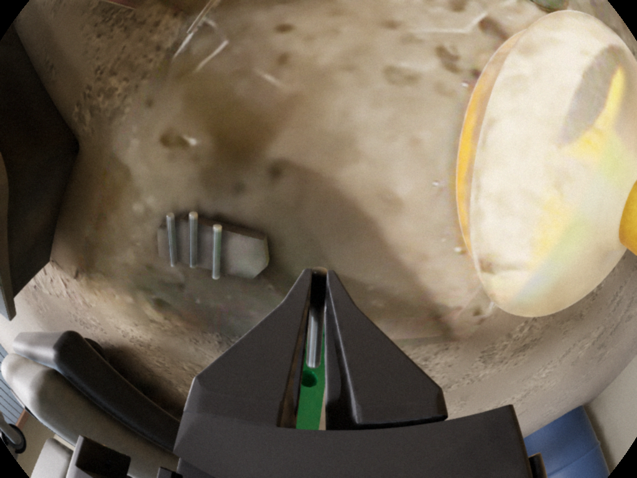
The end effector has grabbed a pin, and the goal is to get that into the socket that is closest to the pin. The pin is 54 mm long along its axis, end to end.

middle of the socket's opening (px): (308, 378)
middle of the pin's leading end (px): (313, 365)
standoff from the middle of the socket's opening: 15 mm
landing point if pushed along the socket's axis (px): (307, 378)
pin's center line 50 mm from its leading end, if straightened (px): (341, 299)
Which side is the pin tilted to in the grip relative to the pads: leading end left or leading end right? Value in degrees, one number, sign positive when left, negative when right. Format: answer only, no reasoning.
-0.1
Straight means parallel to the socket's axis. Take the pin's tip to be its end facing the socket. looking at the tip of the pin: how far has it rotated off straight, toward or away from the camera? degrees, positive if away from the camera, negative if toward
-16.4°
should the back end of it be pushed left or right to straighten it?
right
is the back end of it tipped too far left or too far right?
left
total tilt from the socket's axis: 22.2°
